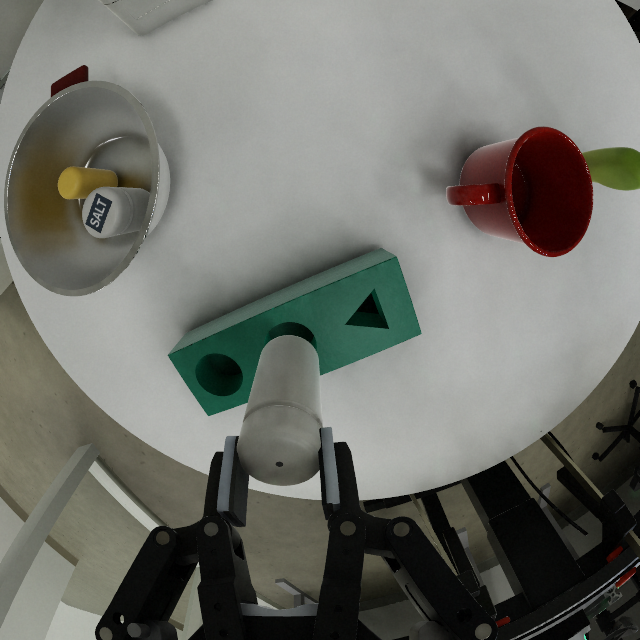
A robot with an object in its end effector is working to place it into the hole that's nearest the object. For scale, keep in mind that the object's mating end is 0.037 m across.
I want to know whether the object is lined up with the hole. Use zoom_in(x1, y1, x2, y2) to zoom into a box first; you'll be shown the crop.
zoom_in(210, 290, 430, 510)
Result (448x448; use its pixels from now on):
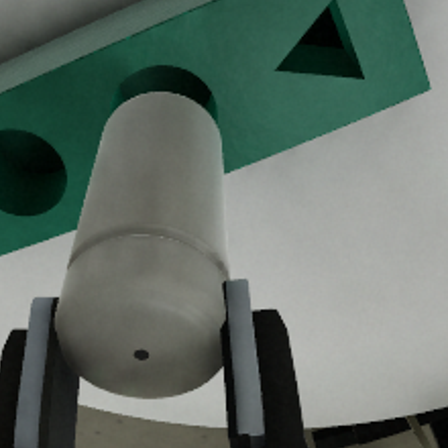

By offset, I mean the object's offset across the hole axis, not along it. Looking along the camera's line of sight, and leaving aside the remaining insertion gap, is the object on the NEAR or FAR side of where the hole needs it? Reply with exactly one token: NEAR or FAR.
NEAR

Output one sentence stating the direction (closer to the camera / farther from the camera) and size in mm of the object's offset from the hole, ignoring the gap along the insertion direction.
The object is 6.2 mm closer to the camera.

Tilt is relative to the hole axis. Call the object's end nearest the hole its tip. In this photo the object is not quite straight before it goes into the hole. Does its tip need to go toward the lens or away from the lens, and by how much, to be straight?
Away from the lens, 2°

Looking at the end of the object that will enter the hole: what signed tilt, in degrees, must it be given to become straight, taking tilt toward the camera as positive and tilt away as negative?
-2°

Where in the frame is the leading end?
[162, 142]

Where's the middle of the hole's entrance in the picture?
[163, 115]

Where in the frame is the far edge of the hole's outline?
[159, 163]

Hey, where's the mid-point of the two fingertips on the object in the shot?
[146, 307]

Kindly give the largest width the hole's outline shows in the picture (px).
108

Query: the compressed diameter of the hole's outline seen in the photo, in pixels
97

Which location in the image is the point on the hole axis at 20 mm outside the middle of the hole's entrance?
[161, 141]

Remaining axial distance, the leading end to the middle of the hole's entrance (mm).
32.6 mm

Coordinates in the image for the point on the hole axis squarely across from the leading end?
[159, 159]

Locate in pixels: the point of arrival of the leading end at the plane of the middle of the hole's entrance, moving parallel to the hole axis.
[165, 100]
